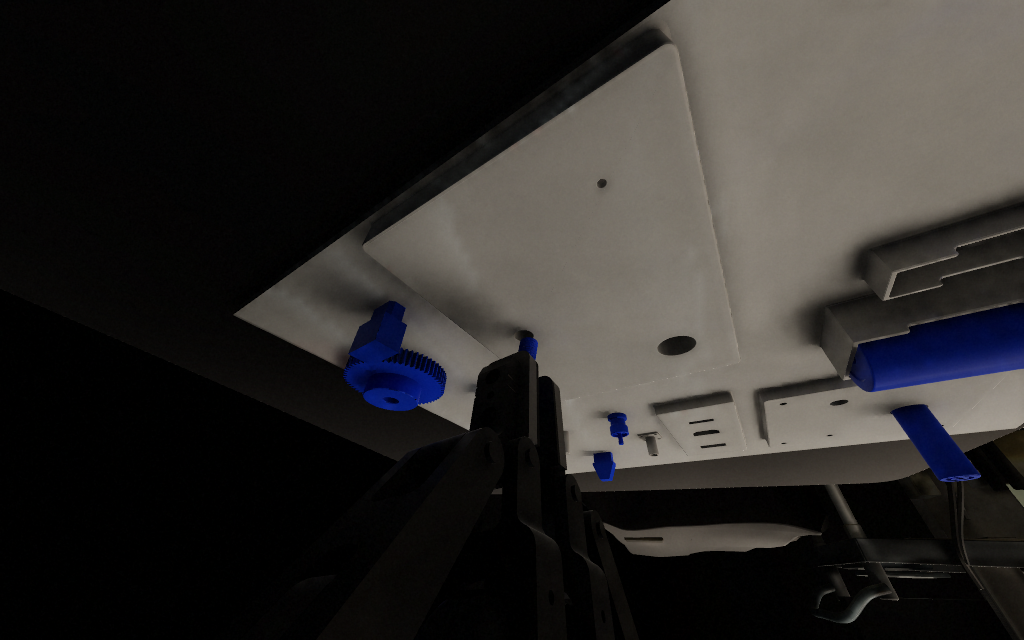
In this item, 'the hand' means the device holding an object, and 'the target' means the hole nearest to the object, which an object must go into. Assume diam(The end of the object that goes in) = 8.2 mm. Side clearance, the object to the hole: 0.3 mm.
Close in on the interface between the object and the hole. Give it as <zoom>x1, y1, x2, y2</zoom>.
<zoom>480, 280, 580, 380</zoom>
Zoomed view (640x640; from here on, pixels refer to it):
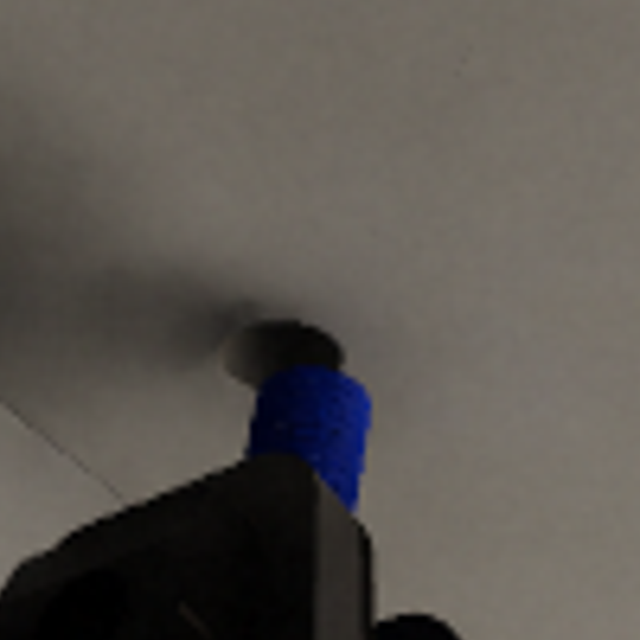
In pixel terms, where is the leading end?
[314, 402]
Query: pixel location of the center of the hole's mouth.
[280, 358]
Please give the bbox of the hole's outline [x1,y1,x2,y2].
[219, 323, 341, 393]
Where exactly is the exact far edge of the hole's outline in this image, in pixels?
[280, 393]
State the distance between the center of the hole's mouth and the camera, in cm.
15.2 cm
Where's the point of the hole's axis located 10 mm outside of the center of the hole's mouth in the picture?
[277, 474]
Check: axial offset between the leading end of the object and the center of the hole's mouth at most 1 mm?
no
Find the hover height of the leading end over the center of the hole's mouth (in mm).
5.4 mm
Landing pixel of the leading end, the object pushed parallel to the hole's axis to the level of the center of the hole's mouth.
[314, 339]
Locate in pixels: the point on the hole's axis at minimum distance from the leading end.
[278, 420]
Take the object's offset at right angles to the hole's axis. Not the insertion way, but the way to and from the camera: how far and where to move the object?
2.5 mm farther from the camera
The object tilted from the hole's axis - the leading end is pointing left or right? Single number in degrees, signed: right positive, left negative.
8
